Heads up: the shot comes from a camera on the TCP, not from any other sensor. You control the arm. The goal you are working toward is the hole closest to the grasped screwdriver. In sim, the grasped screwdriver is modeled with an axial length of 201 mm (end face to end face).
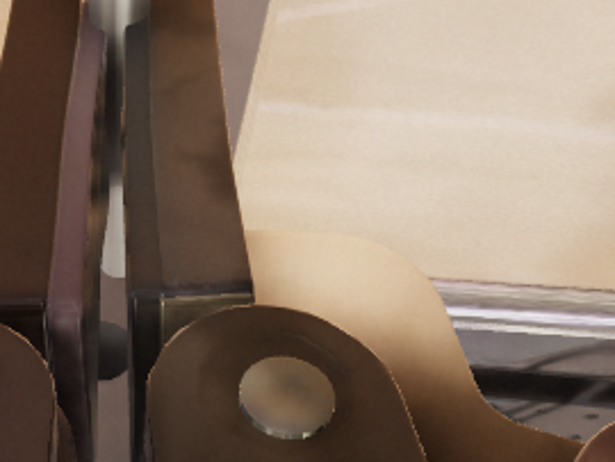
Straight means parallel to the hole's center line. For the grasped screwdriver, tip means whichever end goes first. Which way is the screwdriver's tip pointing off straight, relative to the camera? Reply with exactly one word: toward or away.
away

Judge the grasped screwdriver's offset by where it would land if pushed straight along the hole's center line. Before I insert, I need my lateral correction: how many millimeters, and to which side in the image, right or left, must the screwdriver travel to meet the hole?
2.8 mm, left
